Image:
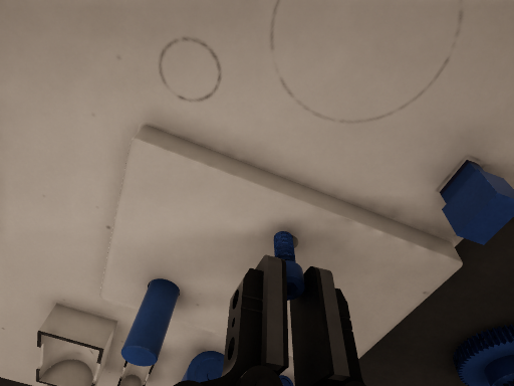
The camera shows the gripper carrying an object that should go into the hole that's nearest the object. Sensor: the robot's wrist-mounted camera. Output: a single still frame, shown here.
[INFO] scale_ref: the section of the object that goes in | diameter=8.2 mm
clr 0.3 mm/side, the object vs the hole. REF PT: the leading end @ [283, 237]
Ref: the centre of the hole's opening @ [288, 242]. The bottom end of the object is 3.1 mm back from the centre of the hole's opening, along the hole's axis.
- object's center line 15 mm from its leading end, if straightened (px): [282, 263]
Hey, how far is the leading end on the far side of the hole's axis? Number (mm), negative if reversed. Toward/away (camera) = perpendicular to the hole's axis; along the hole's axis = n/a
-5.6
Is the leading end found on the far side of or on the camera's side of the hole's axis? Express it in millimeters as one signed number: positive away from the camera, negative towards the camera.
-5.6
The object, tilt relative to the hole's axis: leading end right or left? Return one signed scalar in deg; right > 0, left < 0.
-5
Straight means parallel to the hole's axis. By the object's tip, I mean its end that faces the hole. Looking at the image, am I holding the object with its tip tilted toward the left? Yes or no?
Yes
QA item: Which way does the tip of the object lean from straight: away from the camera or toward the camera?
The tip leans 3° away from the camera.
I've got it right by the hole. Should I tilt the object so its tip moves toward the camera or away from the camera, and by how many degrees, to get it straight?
Tip toward the camera, 3°
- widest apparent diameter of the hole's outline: 20 px
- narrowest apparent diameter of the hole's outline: 15 px
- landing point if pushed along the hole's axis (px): [283, 232]
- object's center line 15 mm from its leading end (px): [285, 262]
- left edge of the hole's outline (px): [278, 242]
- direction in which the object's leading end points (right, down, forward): [0.00, -0.53, 0.85]
